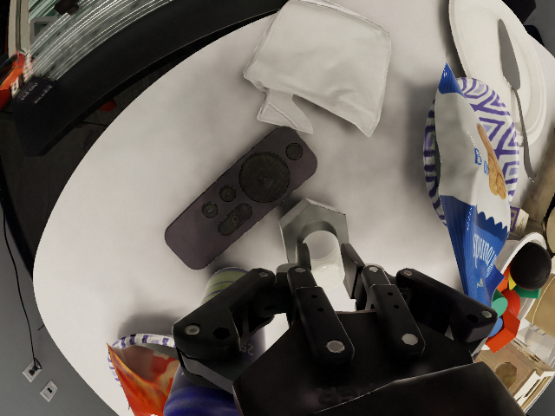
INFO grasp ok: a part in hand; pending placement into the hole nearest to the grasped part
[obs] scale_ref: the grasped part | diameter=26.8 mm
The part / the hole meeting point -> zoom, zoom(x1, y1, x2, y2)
zoom(260, 190, 360, 290)
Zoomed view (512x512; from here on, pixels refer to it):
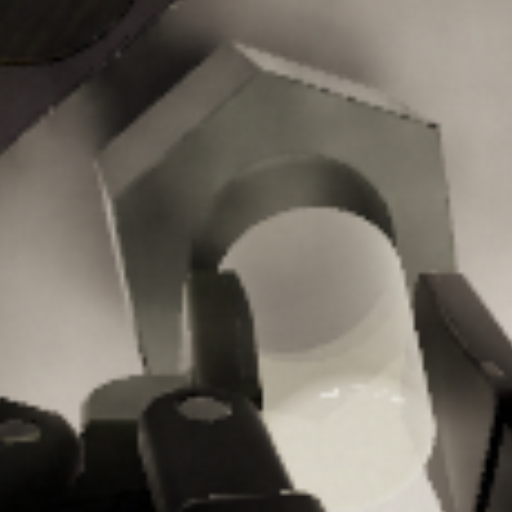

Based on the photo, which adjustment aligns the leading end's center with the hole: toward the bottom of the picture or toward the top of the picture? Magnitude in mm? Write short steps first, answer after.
Leading end at (308, 288), hole at (294, 255)
Gap along the axis ≈ 6.2 mm
Pushed straight in, it lands at (298, 274)
Its miss has a component of 18.5 px toward the bottom of the picture
Scale that way ≈ 6.46 px/mm
Offset = 18.5 / 6.46 = 2.9 mm
Final answer: Up, 2.9 mm

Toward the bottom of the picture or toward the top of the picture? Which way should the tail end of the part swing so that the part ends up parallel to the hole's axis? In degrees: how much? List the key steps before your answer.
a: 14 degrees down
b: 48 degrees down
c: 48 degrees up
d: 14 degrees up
Leading end at (308, 288)
30 mm back along its center line: (339, 422)
If it were straight, that would be at (367, 371)
The difference has a component of 53.2 px toward the bottom of the picture
At about 7.46 px/mm, that's 53.2 / 7.46 = 7.1 mm
Its tail end leans asin(7.1 / 30) = 14° that way, so its leading end points toward the top of the picture
Final answer: d

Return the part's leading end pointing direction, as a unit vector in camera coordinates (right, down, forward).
[0.02, -0.42, 0.91]

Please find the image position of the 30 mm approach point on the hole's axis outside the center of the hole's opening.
(349, 331)

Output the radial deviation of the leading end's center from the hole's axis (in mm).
3.0 mm
